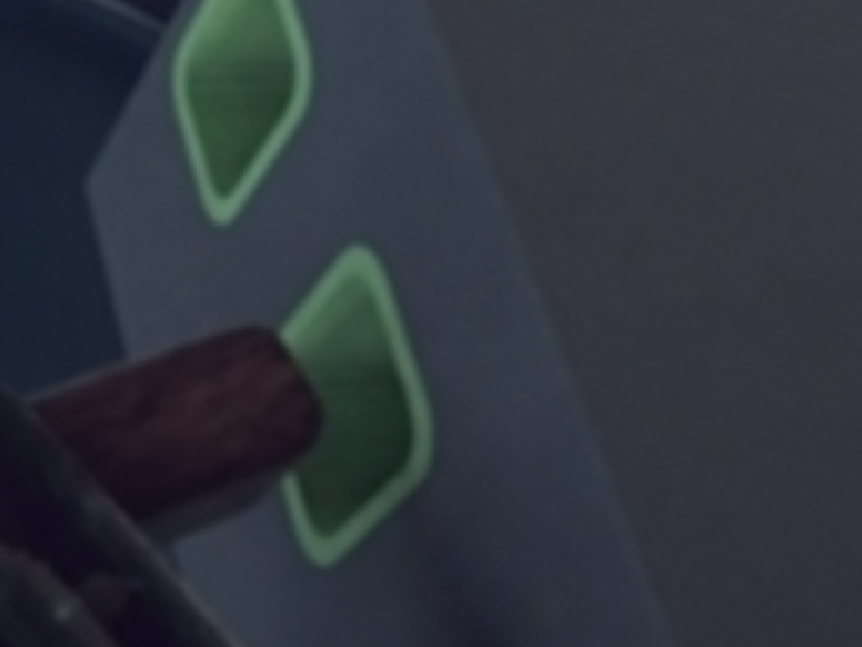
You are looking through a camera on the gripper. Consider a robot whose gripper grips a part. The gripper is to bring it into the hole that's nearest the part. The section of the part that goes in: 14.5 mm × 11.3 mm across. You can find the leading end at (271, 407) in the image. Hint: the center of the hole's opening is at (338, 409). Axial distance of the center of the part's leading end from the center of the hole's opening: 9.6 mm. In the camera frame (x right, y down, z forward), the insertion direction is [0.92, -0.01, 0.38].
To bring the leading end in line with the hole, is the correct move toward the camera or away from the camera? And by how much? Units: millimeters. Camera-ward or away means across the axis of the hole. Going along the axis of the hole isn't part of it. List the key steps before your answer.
Leading end at (271, 407), hole at (338, 409)
Gap along the axis ≈ 9.6 mm
Pushed straight in, it lands at (380, 401)
Its miss has a component of 43.0 px toward the camera
Scale that way ≈ 6.32 px/mm
Offset = 43.0 / 6.32 = 6.8 mm
So: away, 6.8 mm
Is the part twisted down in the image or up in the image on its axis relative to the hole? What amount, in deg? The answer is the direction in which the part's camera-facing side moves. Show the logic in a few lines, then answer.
Across its leading end, its midline runs from (238, 351) to (306, 465)
Matched to the hole, that would run from (238, 351) to (306, 465)
So it's rolled about 0°
So: 0 degrees
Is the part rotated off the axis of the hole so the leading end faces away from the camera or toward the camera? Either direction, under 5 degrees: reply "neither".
away
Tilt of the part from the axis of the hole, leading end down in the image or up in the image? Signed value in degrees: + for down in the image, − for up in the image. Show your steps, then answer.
Leading end at (271, 407)
10 mm back along its center line: (166, 448)
If it were straight, that would be at (151, 414)
The difference has a component of 35.2 px down in the image
At about 13.7 px/mm, that's 35.2 / 13.7 = 2.6 mm
Its back end leans asin(2.6 / 10) = 15° that way, so its leading end points up in the image
So: -15
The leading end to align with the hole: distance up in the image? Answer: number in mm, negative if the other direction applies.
-0.4
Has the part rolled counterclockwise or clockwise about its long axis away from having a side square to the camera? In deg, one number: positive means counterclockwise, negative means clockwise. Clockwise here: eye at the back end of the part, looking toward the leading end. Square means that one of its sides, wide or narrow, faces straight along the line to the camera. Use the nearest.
16
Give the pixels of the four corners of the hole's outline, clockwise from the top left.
(361, 255), (425, 449), (315, 554), (264, 375)
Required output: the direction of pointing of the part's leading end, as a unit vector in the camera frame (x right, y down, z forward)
[0.82, -0.25, 0.52]
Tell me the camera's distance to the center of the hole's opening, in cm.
14.1 cm
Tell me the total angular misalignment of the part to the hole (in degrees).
17 degrees
